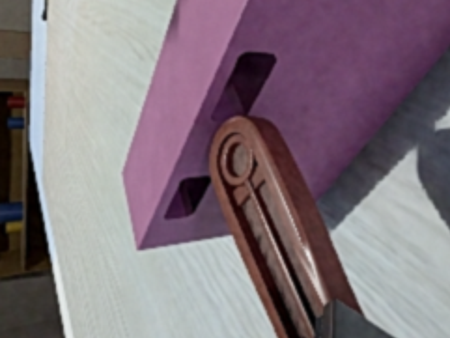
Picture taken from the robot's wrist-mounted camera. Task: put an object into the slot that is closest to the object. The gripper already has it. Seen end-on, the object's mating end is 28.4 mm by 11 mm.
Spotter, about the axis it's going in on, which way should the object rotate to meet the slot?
Counterclockwise
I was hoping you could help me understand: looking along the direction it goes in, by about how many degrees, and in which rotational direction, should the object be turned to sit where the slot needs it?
12° counterclockwise
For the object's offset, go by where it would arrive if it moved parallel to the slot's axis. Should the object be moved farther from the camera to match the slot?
No
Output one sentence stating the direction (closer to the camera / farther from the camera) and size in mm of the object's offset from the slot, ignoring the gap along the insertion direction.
The object is 12.0 mm farther from the camera.
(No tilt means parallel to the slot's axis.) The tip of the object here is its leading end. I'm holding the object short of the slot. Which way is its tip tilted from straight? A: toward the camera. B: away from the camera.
A
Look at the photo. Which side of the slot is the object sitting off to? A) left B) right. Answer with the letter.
A
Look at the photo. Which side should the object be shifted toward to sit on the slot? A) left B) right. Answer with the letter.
B
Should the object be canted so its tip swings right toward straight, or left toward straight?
Right
